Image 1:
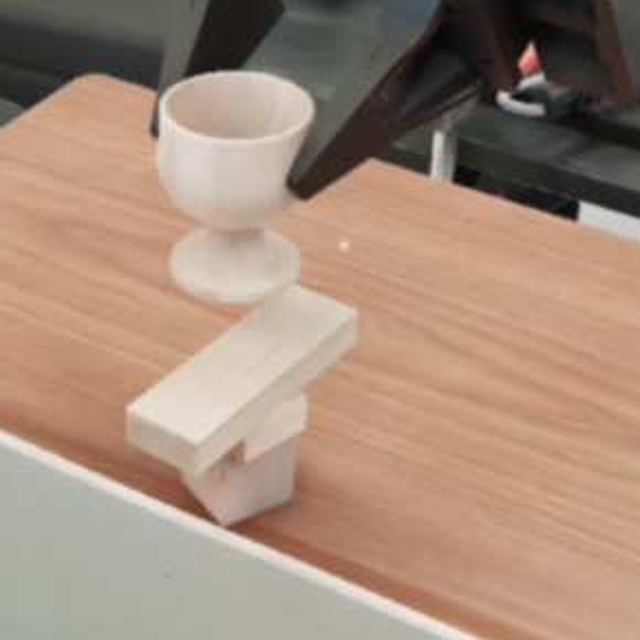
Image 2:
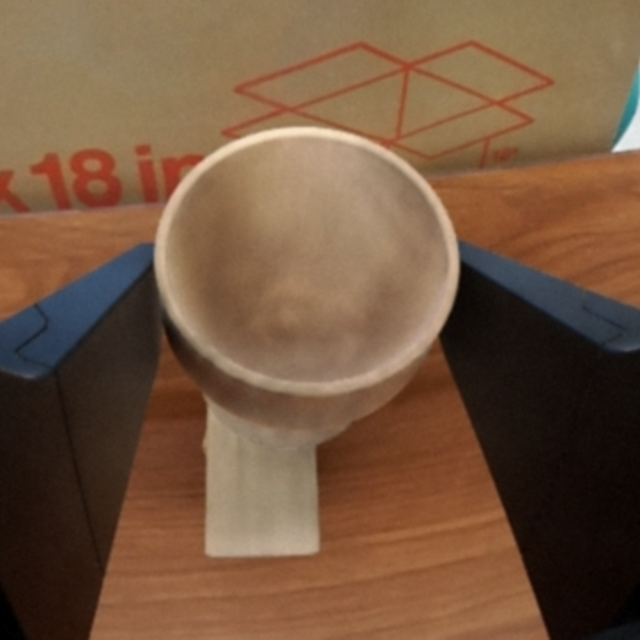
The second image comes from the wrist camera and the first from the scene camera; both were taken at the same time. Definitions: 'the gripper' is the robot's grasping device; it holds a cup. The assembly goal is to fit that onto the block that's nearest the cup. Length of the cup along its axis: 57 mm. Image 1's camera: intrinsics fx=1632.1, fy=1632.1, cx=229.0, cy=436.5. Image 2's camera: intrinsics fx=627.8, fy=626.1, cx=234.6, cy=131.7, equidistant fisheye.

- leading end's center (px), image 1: (235, 268)
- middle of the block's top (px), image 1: (246, 356)
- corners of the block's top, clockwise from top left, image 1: (123, 406), (289, 280), (359, 310), (196, 443)
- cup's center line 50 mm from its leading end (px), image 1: (237, 127)
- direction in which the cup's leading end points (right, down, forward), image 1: [-0.01, 0.78, 0.62]
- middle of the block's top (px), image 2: (260, 395)
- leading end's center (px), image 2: (287, 363)
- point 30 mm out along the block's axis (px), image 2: (261, 360)
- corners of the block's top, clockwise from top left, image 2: (209, 255), (305, 253), (321, 553), (203, 555)
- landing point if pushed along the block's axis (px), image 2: (282, 399)
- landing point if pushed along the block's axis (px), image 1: (234, 347)
